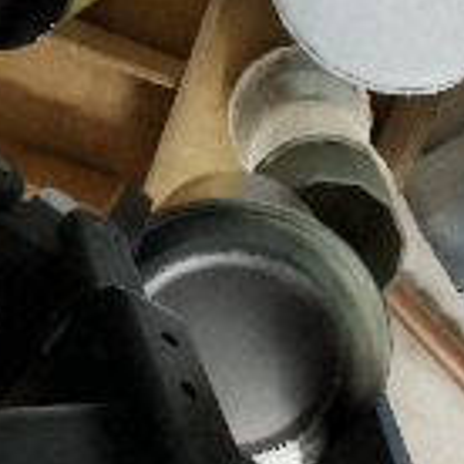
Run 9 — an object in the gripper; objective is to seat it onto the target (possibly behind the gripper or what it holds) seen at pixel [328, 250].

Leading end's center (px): (230, 258)
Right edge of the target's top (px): (407, 243)
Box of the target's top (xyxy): [250, 176, 406, 319]
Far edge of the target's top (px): (332, 320)
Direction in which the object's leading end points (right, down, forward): [0.03, -0.30, 0.95]
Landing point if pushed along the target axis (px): (231, 248)
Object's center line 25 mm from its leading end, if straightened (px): (228, 300)

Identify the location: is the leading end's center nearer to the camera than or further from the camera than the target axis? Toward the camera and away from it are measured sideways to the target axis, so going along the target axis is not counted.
Nearer

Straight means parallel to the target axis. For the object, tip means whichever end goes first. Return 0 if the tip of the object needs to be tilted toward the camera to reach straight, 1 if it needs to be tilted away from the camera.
0
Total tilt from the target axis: 4 degrees
